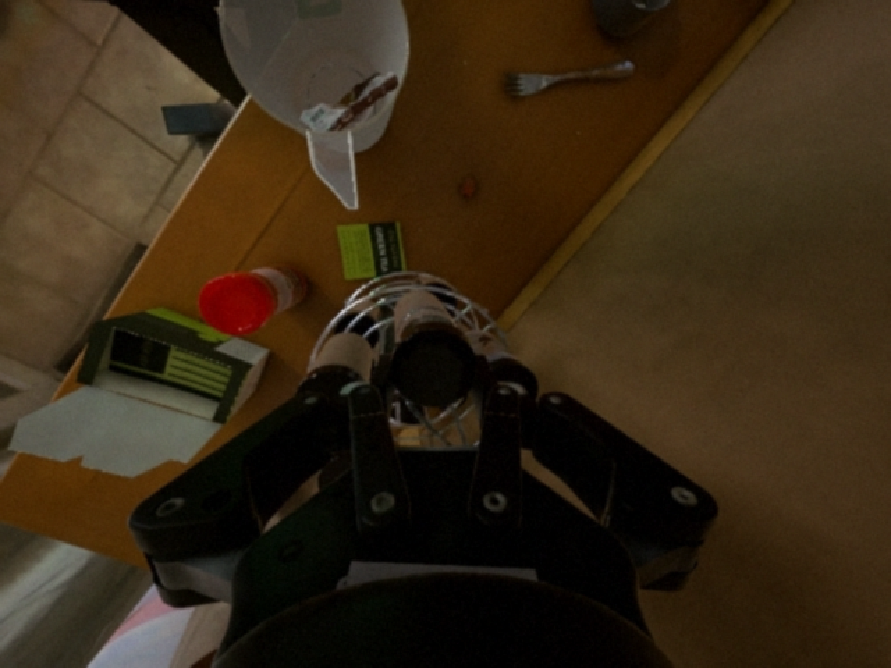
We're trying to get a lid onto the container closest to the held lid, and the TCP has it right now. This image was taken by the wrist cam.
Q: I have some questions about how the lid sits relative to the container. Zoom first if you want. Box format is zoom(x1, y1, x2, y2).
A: zoom(330, 240, 510, 420)
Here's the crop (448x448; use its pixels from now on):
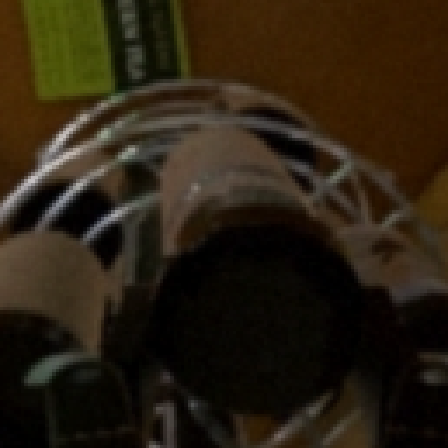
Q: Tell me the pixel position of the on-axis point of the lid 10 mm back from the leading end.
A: (260, 321)
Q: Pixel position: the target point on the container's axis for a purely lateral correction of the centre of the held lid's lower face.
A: (266, 307)
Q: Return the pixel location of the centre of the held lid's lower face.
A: (259, 299)
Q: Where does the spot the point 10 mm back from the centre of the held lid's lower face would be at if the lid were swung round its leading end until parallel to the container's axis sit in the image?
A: (265, 317)
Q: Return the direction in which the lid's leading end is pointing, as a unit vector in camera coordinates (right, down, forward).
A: [-0.04, -0.38, 0.92]
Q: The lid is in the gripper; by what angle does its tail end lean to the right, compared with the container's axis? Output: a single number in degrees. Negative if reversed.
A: -8
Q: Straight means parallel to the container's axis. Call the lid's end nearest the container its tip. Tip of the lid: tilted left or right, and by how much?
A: Right by 8°
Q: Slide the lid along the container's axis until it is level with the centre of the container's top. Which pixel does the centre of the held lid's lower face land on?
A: (237, 237)
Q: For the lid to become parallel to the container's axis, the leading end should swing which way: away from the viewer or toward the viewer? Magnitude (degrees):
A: away, 3°
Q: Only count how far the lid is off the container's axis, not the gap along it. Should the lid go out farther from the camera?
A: Yes
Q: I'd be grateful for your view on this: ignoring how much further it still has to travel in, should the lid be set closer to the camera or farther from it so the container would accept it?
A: farther
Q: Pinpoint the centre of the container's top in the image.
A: (243, 244)
